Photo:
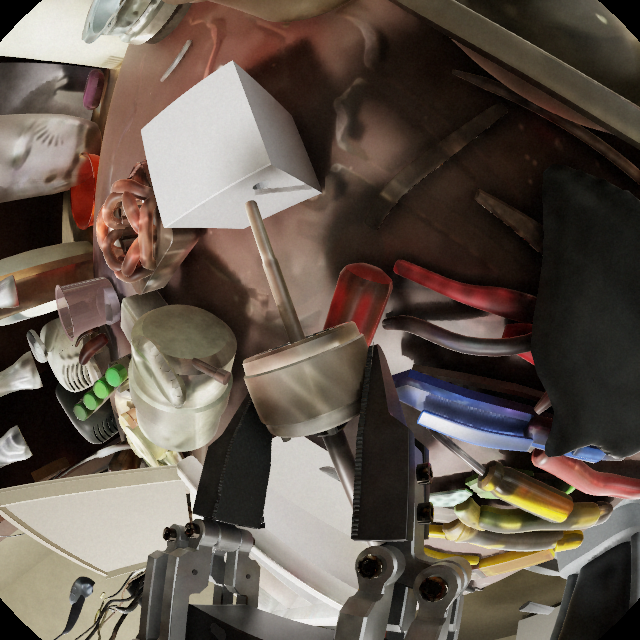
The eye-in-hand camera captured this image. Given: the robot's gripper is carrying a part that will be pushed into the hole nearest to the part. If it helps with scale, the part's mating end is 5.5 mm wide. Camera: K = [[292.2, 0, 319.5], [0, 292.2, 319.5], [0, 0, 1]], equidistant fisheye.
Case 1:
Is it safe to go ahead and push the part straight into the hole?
Not yet. Swing the part's back end 10.3 deg away from the viewer, pivoting on its leading end. Move the part 6 mm to the right and 3 mm toward the viewer. Then slide it straight in.

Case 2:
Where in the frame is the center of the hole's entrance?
(261, 185)

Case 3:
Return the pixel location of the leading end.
(250, 202)

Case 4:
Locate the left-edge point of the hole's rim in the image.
(252, 188)

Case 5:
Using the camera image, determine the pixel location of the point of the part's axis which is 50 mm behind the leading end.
(293, 329)

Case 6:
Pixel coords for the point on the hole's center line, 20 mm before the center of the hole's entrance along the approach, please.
(279, 233)

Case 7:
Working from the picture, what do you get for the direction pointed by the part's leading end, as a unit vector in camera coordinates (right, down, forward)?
[-0.34, -0.94, 0.02]

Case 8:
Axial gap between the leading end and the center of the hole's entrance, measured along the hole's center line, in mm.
4 mm

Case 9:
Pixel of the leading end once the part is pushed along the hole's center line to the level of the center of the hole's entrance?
(246, 192)

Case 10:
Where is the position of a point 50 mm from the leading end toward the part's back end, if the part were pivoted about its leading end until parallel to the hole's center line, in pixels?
(295, 327)
